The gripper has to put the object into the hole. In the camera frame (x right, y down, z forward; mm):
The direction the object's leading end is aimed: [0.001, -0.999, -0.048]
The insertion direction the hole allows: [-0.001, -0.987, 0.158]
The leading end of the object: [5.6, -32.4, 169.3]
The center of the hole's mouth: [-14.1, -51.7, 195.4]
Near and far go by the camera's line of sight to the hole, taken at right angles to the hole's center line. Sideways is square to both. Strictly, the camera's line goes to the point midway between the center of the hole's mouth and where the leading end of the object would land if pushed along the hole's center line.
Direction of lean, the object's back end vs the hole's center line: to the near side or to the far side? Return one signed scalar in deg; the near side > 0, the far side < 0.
-12
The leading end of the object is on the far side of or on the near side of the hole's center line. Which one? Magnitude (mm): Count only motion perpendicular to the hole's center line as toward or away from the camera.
near side, 23 mm
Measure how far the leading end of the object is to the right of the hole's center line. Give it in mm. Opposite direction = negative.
19
